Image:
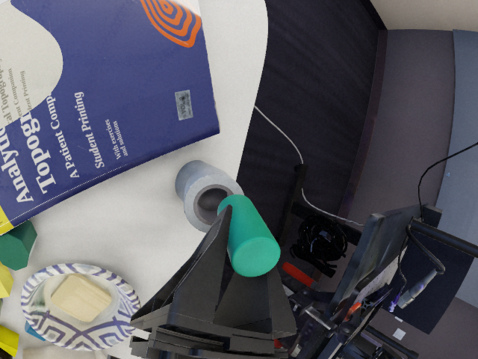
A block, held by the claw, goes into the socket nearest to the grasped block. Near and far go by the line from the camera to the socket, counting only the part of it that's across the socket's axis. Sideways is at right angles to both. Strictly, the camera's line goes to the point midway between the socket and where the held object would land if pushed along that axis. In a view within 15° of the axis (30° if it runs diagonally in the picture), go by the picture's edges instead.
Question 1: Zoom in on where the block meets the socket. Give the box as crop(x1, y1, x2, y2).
crop(190, 130, 320, 260)
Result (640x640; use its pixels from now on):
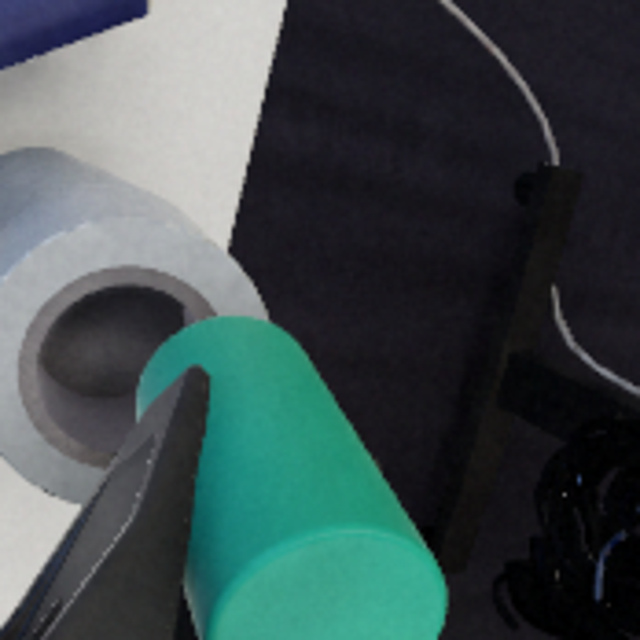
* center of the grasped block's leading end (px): (224, 396)
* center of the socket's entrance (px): (125, 371)
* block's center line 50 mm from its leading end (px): (309, 576)
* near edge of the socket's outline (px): (85, 294)
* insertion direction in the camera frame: [-0.22, -0.19, 0.96]
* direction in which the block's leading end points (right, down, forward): [-0.22, -0.32, 0.92]
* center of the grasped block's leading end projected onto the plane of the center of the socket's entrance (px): (203, 363)
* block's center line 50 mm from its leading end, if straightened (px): (311, 530)
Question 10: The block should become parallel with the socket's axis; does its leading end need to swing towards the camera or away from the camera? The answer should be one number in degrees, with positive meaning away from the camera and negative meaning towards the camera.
6.8
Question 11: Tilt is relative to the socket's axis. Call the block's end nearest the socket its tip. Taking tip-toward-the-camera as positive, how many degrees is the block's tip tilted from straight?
6.8 degrees
